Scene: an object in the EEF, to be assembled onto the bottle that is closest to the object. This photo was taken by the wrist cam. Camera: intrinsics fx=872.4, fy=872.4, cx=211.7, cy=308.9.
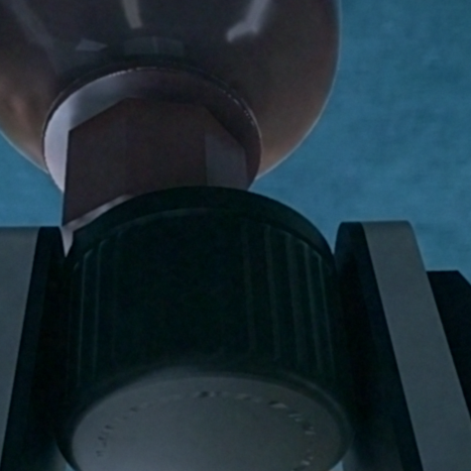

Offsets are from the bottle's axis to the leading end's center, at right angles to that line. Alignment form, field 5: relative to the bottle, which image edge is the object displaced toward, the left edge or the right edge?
Right edge
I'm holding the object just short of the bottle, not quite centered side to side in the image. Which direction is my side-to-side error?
Rightward.
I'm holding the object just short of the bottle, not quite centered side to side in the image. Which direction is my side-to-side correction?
Leftward.
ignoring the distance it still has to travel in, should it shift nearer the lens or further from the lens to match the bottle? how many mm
further from the lens, 11.3 mm
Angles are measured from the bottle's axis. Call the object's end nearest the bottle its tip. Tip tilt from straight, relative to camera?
3° away from the camera.
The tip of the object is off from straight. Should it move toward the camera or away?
toward
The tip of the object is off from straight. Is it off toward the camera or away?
away
